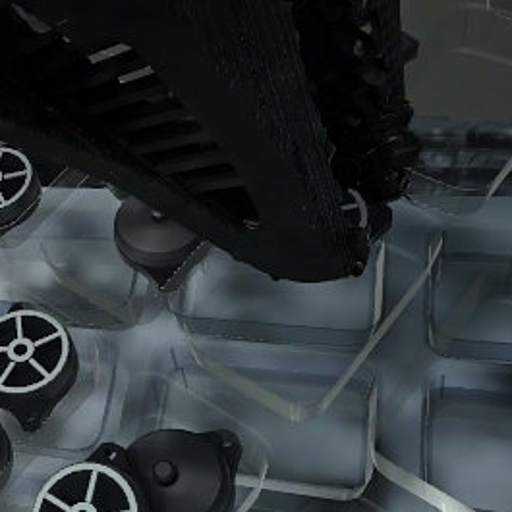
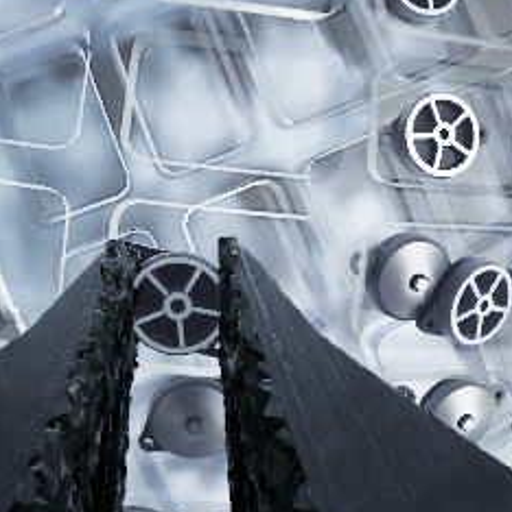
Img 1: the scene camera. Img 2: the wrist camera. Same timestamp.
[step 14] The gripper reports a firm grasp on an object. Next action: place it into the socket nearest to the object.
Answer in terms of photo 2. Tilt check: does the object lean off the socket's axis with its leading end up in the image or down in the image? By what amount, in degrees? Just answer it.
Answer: down, 2 deg
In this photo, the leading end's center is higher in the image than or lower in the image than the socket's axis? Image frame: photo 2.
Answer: lower
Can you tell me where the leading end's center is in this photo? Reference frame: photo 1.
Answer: (308, 236)
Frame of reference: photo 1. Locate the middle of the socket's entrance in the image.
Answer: (311, 280)
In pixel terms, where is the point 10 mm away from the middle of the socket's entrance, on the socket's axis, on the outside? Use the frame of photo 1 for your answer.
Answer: (312, 245)
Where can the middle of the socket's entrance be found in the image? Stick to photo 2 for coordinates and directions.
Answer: (216, 277)
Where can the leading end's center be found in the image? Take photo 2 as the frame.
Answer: (177, 300)
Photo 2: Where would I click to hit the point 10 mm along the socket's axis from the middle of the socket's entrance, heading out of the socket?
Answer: (221, 286)
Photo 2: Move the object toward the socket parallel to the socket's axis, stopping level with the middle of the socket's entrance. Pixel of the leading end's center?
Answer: (177, 298)
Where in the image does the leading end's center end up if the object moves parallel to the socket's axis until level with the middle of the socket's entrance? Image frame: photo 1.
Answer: (308, 240)
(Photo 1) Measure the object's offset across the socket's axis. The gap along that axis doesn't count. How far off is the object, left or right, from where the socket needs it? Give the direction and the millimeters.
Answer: 0.7 mm left
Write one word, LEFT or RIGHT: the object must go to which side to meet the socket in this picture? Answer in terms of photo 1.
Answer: RIGHT
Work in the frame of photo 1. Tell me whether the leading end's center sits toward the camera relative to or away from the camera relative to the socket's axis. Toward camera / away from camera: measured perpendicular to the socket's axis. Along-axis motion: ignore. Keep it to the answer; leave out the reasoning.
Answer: away
